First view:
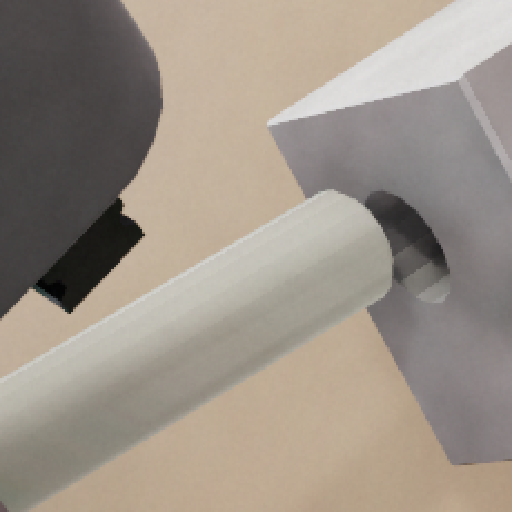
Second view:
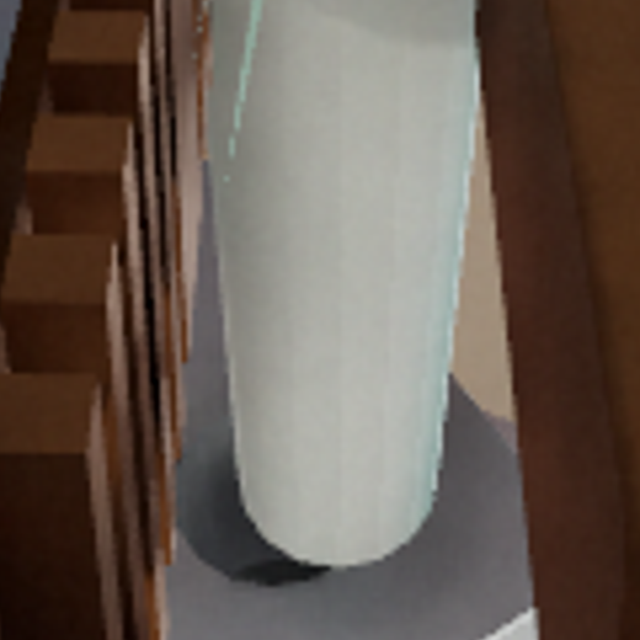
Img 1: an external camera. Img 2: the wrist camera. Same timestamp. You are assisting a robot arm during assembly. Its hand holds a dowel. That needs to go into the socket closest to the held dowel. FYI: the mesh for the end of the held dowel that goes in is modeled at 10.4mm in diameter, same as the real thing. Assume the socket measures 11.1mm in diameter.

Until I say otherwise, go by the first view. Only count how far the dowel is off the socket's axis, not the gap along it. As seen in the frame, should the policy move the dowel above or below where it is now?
Below

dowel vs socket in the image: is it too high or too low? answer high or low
high

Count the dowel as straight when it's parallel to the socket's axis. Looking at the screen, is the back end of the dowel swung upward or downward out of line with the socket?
upward

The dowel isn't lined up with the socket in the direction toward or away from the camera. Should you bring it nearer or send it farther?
Nearer

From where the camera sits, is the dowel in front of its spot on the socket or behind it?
behind

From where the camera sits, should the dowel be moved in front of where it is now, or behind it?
in front

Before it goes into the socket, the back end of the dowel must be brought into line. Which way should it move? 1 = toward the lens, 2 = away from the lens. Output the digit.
2

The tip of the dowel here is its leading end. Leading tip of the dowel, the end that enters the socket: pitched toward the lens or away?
Away
